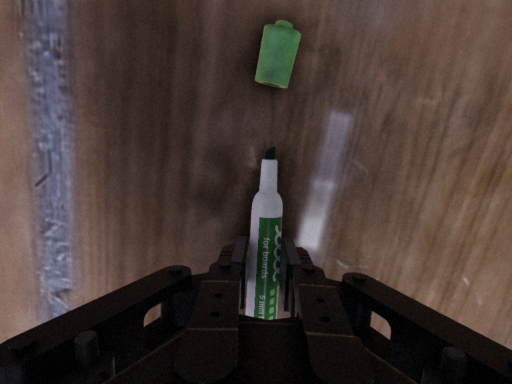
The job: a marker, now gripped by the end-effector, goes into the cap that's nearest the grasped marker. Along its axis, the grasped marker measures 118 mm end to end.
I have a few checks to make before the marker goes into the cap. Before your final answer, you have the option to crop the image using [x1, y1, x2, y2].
[190, 40, 390, 240]
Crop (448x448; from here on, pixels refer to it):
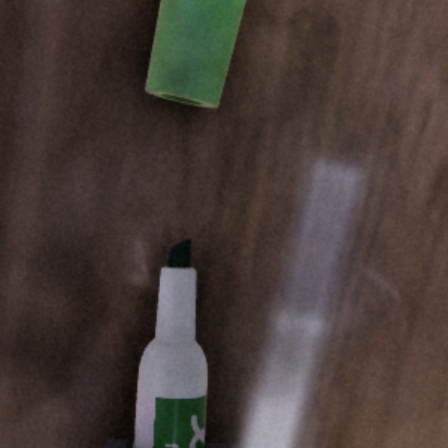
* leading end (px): (184, 238)
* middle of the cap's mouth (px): (181, 99)
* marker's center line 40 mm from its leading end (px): (174, 411)
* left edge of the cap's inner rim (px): (159, 94)
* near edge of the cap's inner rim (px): (181, 97)
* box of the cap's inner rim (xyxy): [159, 93, 203, 104]
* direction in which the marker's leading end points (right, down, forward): [0.05, -0.99, -0.15]
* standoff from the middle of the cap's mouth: 28.4 mm
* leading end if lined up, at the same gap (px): (152, 232)

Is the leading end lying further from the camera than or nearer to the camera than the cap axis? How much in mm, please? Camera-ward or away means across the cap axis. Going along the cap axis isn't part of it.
Hard to tell from this view: somewhere between 4.0 mm nearer and 11.0 mm further. I'd look again from closer, or from another side.

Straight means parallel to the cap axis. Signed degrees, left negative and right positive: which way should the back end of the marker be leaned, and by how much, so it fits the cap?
-10°

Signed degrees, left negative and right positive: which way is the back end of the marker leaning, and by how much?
+10°
